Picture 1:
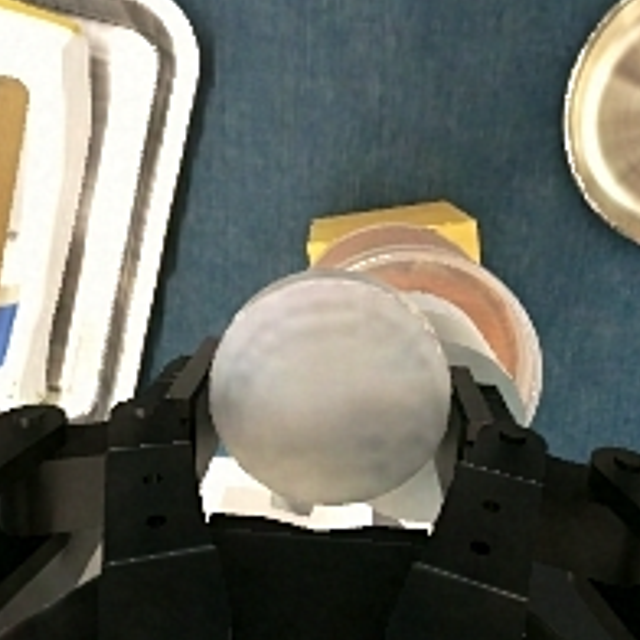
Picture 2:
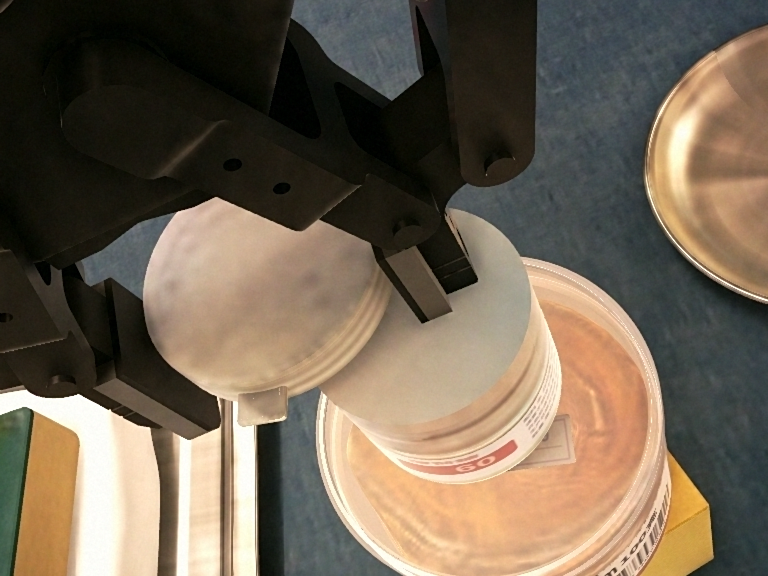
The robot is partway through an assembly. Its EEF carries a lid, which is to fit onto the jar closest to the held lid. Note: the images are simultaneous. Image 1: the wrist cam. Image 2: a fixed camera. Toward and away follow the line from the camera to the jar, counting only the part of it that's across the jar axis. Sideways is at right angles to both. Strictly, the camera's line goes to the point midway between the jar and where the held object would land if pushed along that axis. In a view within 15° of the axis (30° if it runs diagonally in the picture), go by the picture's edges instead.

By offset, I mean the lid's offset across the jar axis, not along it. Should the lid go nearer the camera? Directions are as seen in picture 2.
Yes

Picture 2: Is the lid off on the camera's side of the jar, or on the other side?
the other side

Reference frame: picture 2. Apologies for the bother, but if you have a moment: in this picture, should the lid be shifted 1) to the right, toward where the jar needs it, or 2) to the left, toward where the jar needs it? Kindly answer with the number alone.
1

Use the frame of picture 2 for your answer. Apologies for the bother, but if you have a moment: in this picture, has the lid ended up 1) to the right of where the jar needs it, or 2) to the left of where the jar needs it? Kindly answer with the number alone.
2

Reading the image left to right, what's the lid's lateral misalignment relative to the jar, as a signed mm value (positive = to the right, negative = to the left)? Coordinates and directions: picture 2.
-18.5 mm
